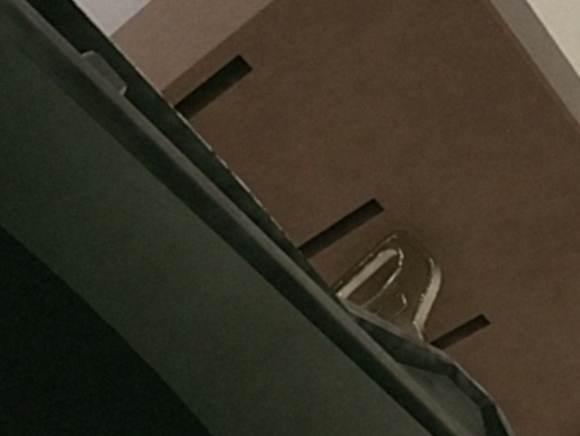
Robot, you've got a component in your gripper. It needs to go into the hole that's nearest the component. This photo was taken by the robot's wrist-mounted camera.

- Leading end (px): (362, 262)
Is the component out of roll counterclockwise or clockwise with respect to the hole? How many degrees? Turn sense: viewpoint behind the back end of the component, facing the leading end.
Counterclockwise, 5.9°
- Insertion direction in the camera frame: [0.00, -0.66, 0.75]
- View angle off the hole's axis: 37.4°
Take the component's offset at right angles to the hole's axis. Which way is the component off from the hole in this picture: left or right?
right
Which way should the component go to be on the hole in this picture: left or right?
left
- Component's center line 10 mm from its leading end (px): (376, 300)
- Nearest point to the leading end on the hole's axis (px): (323, 273)
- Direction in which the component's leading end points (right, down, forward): [-0.18, -0.65, 0.74]
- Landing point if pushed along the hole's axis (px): (359, 230)
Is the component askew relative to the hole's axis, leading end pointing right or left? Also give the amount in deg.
Left, 10.8°
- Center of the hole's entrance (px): (322, 240)
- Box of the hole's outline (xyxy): [263, 197, 385, 280]
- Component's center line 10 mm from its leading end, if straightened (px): (365, 301)
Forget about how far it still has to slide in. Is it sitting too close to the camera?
Yes
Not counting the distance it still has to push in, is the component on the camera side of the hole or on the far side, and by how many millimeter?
On the camera side, 1.8 mm.
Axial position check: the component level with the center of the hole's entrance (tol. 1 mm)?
No
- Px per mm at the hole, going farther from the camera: 4.4
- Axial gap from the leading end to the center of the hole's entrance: 9.2 mm
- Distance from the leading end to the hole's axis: 6.9 mm
